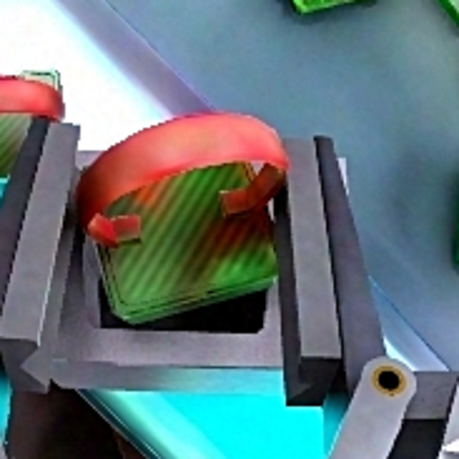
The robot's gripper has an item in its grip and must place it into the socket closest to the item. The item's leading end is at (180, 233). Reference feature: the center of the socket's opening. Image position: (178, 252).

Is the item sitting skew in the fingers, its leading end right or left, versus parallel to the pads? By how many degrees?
0°
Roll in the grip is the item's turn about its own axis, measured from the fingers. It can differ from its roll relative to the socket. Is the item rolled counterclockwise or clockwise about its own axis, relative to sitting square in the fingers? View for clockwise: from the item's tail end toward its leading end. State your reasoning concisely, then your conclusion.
Across its leading end, its midline runs from (96, 254) to (261, 213)
Square in the fingers, that would run from (94, 228) to (265, 238)
So it's rolled about 19° counterclockwise
Answer: Counterclockwise
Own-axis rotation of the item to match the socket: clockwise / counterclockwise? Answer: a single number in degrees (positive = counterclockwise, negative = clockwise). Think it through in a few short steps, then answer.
Across its leading end, its midline runs from (96, 254) to (261, 213)
Matched to the socket, that would run from (94, 228) to (265, 238)
So it's rolled about 19° counterclockwise
Answer: -19
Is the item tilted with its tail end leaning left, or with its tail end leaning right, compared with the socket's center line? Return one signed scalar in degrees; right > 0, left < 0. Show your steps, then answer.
Leading end at (180, 233)
30 mm back along its center line: (184, 181)
If it were straight, that would be at (175, 183)
The difference has a component of 9.4 px right
At about 4.46 px/mm, that's 9.4 / 4.46 = 2.1 mm
Its tail end leans asin(2.1 / 30) = 4° that way, so its leading end points left
Answer: 4
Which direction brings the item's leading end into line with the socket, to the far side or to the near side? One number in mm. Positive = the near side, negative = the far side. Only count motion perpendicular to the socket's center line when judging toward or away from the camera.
3.1
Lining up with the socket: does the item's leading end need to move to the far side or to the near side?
Near side
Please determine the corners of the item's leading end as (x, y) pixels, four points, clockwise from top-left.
(78, 185), (237, 147), (286, 283), (116, 329)
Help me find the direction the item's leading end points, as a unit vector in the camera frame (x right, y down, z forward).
[-0.11, 0.43, 0.89]
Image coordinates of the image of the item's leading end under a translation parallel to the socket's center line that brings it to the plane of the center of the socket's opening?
(180, 241)
